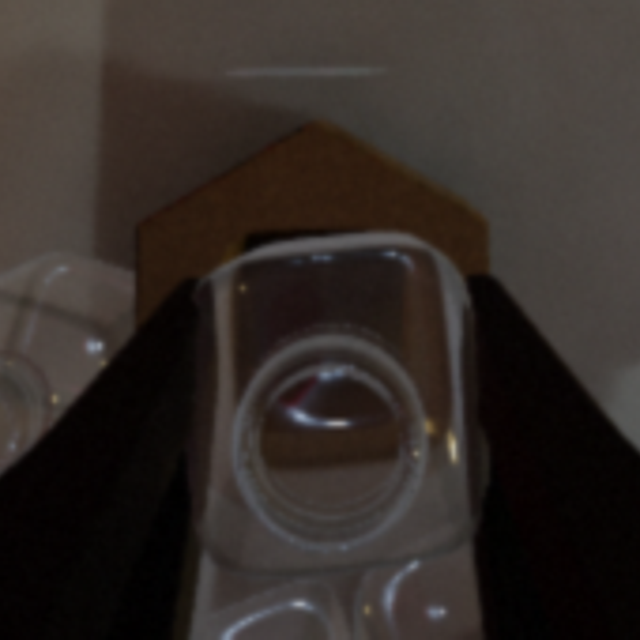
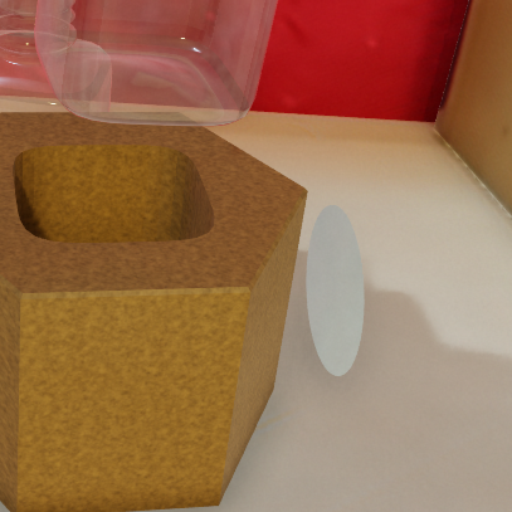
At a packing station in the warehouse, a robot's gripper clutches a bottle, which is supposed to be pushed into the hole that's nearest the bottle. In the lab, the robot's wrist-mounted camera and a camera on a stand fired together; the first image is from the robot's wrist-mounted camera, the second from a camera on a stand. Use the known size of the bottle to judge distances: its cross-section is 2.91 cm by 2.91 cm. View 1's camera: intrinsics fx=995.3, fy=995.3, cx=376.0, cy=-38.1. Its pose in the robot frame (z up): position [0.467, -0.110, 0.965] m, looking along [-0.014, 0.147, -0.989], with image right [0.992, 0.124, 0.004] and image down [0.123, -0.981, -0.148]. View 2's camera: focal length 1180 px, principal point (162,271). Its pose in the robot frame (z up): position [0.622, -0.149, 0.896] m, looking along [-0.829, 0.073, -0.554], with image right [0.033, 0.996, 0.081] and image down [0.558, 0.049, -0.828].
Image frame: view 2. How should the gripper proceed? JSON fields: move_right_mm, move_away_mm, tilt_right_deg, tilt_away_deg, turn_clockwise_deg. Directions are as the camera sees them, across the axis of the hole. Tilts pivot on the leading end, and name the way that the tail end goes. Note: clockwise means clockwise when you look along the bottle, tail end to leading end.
{"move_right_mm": -2.9, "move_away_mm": 4.6, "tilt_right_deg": -5, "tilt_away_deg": 0, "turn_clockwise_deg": 5}

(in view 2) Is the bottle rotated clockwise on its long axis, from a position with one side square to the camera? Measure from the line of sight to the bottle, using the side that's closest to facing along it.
No
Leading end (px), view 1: (340,345)
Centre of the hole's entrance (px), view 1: (312,329)
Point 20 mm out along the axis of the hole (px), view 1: (303,361)
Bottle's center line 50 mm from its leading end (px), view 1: (331,428)
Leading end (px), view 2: (138,85)
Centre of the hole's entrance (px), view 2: (111,190)
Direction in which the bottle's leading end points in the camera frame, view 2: [-0.17, 0.82, 0.55]
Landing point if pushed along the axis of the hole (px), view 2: (129,206)
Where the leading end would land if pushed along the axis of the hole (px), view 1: (344,315)
